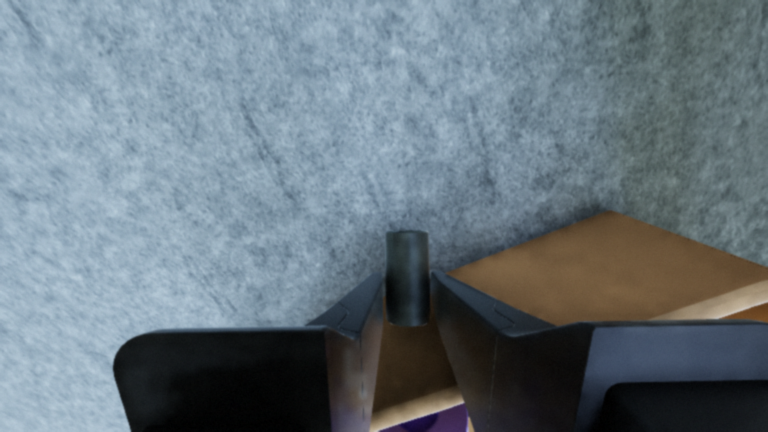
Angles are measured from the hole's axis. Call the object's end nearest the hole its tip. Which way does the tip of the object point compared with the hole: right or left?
Left
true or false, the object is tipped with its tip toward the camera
true
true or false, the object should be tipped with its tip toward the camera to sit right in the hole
false
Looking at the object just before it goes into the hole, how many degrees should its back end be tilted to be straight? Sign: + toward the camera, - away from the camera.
+22.5°
